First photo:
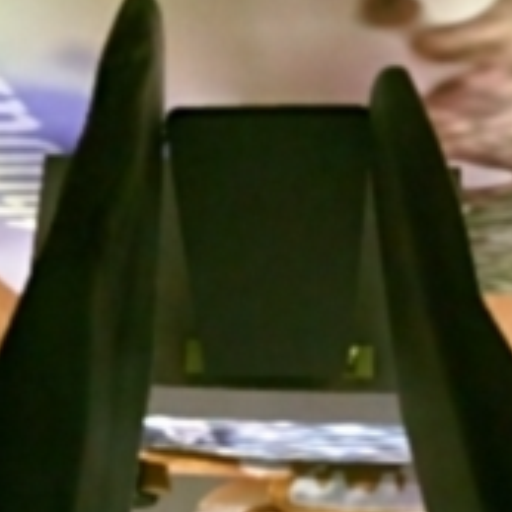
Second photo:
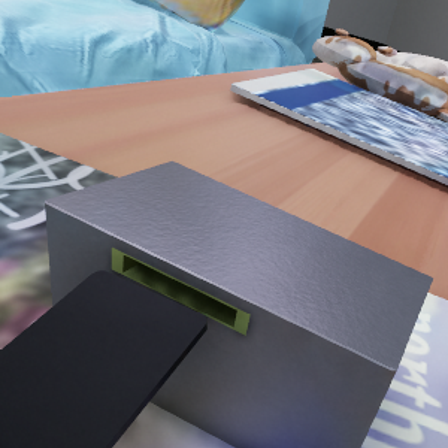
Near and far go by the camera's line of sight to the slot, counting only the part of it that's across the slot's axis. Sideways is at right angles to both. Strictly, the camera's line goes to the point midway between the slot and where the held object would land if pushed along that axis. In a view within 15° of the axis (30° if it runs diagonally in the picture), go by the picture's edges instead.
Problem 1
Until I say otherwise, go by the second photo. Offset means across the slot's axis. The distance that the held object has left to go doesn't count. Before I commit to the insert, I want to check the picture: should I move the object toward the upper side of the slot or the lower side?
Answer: Move it toward the lower side in the picture.
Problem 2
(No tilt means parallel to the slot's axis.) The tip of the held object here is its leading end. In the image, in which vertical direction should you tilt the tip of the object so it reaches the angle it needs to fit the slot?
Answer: Down
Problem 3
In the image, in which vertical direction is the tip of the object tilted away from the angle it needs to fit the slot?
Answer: Up
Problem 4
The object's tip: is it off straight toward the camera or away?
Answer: Toward, by 12°.
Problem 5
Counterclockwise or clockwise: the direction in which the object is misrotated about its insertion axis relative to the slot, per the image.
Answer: counterclockwise
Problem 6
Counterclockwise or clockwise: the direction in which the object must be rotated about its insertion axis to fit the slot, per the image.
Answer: clockwise
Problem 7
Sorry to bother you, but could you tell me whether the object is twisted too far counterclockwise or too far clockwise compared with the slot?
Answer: Counterclockwise
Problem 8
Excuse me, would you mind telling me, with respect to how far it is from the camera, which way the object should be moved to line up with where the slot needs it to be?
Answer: Farther from the camera
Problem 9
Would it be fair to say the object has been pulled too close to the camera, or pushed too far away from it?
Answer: pulled
